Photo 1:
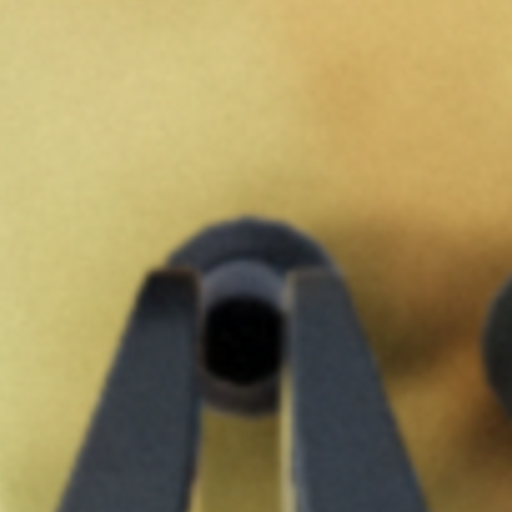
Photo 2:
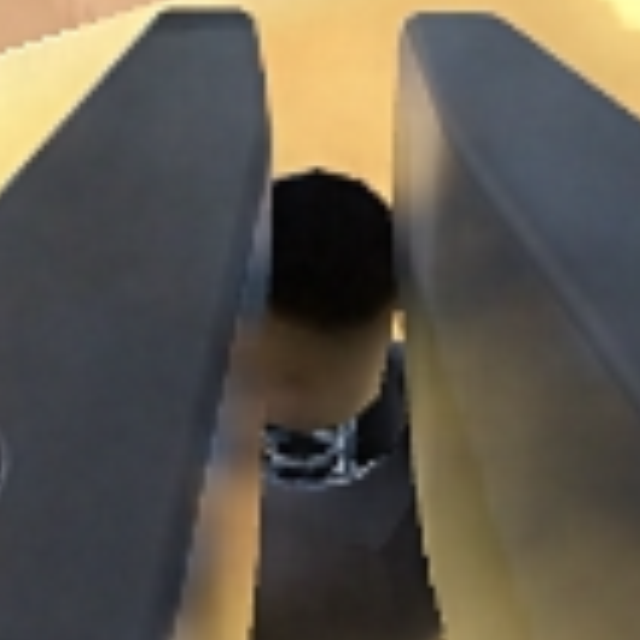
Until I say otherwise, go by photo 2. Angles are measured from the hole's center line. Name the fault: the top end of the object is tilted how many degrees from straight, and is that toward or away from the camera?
19 degrees toward the camera
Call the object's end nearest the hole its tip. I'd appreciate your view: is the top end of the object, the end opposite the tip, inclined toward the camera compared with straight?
Yes
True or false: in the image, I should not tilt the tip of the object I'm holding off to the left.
True
